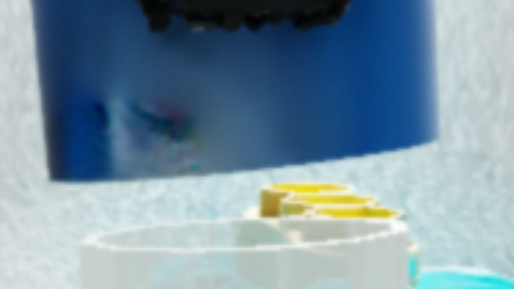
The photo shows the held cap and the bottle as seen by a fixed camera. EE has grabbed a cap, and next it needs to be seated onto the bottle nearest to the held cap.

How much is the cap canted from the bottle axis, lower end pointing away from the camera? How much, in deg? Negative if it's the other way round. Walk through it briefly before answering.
If it were straight, the cap would be seen about 87° from end-on
It's seen about 86° from end-on
Its top leans 87 - 86 = 1° nearer to the camera, so its lower end points further from the camera
=> +1
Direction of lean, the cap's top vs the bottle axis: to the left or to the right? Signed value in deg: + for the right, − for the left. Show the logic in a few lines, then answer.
Lower end at (239, 157)
10 mm back along its center line: (232, 53)
If it were straight, that would be at (238, 52)
The difference has a component of 6.0 px to the left
At about 10.45 px/mm, that's 6.0 / 10.45 = 0.6 mm
Its top leans asin(0.6 / 10) = 3° that way, so its lower end points to the right
=> -3
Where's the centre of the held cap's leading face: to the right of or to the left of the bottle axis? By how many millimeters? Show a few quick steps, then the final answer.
Lower end at (239, 157), bottle at (241, 232)
Gap along the axis ≈ 7.3 mm
Pushed straight on, it lands at (240, 232)
Its miss has a component of 0.8 px to the left
Scale that way ≈ 10.16 px/mm
Offset = 0.8 / 10.16 = 0.1 mm
=> left, 0.1 mm
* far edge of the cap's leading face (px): (239, 146)
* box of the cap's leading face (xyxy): [48, 133, 441, 183]
